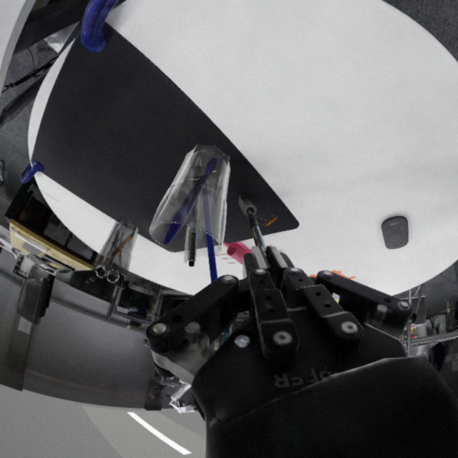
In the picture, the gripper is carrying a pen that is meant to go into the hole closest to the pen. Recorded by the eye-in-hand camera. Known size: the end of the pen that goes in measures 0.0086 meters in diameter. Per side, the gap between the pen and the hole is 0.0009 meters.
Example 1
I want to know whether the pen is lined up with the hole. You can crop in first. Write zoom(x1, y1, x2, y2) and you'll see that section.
zoom(180, 140, 280, 240)
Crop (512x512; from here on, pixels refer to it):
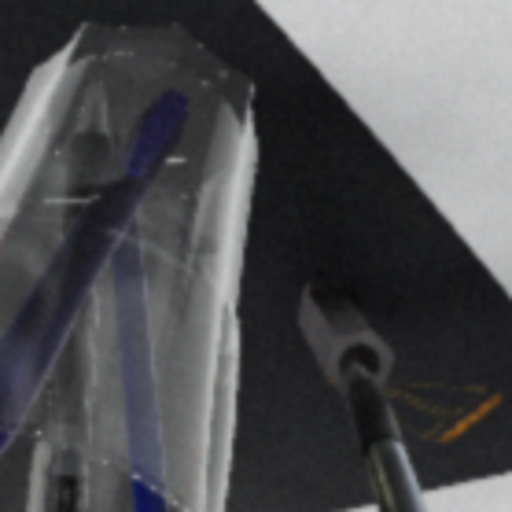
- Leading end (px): (354, 365)
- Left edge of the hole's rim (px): (338, 364)
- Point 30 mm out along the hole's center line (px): (381, 397)
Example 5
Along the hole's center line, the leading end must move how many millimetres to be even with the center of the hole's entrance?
Can't tell exactly from this far: about 0 to 23 mm. A closer look would settle it.
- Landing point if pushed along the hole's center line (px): (351, 361)
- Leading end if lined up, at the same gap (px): (362, 369)
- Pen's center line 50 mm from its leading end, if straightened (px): (392, 427)
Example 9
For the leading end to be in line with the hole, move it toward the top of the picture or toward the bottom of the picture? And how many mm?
Down, 1 mm
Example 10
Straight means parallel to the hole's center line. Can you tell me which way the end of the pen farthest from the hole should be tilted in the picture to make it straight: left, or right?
Right
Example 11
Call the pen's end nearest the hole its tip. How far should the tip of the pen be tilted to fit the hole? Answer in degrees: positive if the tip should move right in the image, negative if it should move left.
-4°
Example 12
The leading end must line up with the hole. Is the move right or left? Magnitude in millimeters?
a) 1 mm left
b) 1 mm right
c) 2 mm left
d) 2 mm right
d
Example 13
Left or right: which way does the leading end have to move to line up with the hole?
Right
